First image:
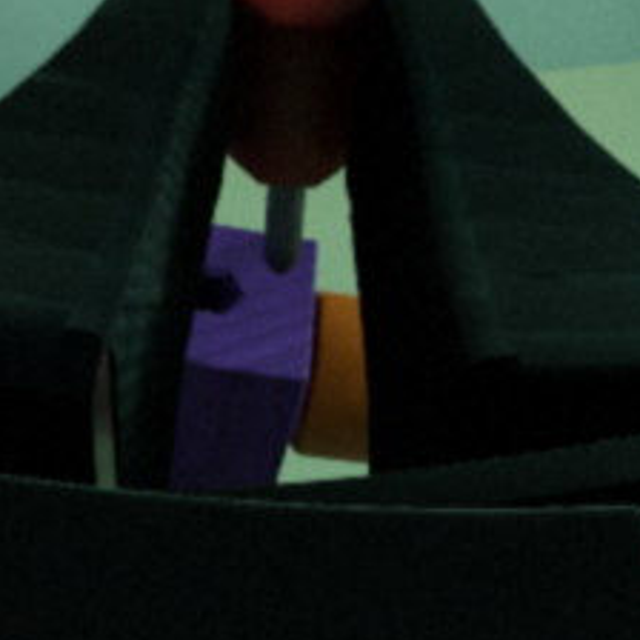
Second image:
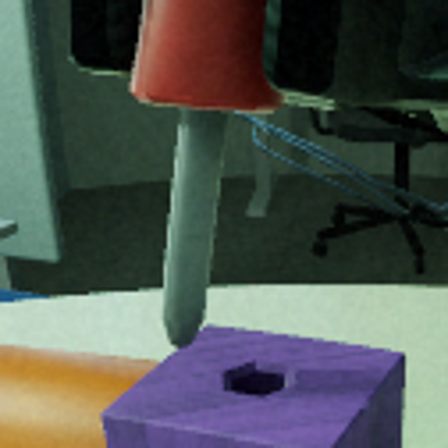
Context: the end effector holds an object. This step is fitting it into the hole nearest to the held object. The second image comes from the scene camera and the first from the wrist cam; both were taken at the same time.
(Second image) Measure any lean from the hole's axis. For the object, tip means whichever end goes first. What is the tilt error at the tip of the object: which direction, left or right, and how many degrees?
Left, 10.4°
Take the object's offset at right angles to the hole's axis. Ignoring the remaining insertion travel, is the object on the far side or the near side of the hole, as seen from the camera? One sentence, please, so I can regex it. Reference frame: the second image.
It is on the far side.
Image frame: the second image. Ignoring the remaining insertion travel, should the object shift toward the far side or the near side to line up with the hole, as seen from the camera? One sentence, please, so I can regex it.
It should shift toward the near side.
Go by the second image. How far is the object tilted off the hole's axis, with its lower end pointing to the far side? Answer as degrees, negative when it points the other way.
-5.3
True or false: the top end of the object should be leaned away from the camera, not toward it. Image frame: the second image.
False
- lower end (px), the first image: [280, 268]
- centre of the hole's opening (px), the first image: [208, 289]
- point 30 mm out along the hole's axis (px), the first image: [248, 96]
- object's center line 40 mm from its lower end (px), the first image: [297, 34]
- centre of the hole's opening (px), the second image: [259, 377]
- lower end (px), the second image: [180, 345]
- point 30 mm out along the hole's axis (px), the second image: [242, 77]
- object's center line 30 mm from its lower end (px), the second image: [214, 44]
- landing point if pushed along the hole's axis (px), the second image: [184, 376]
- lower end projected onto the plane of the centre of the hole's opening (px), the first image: [275, 288]
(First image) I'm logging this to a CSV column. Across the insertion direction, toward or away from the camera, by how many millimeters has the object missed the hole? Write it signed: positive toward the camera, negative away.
-2
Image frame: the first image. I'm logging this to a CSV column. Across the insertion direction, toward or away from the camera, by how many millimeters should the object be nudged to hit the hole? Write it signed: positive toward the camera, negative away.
2
